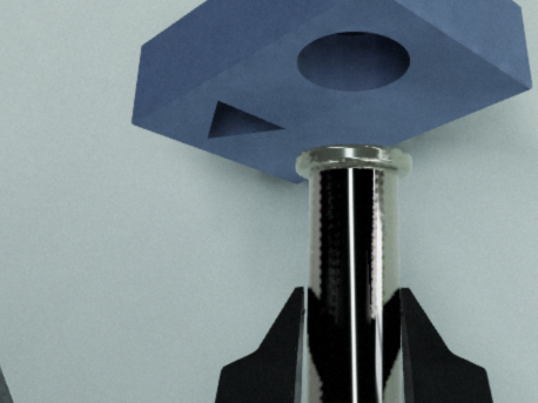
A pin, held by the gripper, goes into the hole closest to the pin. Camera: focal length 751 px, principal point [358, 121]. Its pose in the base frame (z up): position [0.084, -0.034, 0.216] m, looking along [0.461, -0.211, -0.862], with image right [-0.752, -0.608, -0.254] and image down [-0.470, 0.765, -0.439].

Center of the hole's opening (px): [353, 63]
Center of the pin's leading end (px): [353, 156]
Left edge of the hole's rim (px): [296, 64]
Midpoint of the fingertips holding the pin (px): [354, 300]
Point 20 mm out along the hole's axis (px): [355, 138]
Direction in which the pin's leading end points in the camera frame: [0.00, -0.97, 0.26]
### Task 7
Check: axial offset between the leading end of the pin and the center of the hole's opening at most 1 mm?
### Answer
No
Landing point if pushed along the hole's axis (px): [352, 59]
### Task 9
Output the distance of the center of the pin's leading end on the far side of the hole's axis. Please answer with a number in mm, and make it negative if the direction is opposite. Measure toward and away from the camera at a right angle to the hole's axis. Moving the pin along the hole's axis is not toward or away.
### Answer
-2
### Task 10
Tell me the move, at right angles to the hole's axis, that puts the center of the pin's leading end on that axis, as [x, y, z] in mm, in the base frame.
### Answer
[0.1, 0.1, -1.9]
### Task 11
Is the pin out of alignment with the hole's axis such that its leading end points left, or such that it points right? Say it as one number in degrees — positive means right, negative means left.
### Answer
1
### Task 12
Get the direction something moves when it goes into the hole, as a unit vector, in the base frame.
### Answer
[0.64, -0.76, 0.00]
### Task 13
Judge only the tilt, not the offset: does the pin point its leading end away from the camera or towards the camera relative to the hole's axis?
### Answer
Towards
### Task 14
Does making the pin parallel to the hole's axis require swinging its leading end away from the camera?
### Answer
Yes
